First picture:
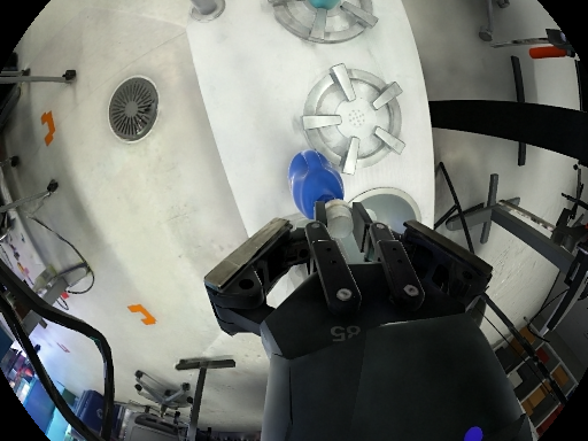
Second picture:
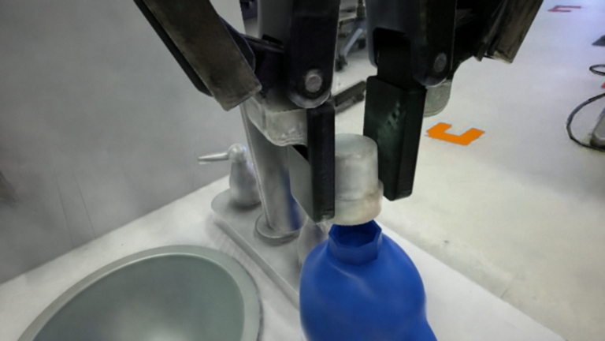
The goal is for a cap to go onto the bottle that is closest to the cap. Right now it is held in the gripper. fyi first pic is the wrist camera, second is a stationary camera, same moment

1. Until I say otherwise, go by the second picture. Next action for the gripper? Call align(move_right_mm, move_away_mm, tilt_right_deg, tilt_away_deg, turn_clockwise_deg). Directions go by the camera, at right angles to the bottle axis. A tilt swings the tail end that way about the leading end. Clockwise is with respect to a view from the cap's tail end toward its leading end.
align(2.5, 2.1, -6, -6, 0)
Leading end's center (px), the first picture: [336, 213]
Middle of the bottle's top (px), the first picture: [328, 208]
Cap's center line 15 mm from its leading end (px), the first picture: [338, 222]
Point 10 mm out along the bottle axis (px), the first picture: [331, 212]
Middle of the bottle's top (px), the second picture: [354, 231]
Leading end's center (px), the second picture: [345, 205]
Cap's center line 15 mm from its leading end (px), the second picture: [347, 167]
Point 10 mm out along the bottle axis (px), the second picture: [353, 210]
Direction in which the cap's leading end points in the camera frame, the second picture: [0.02, 0.89, 0.46]
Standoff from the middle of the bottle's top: 14 mm
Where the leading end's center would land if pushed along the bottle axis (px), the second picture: [348, 235]
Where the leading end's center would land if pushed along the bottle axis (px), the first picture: [332, 207]
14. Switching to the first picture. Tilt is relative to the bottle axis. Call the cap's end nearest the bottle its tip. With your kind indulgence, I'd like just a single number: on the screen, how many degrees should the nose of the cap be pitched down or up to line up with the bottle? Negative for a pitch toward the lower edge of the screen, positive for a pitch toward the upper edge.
-3°
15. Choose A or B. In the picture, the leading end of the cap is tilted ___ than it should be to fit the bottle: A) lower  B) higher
B
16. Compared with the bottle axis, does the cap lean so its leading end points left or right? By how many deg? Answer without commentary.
8° right
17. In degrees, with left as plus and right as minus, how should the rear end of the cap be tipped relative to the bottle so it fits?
-8°
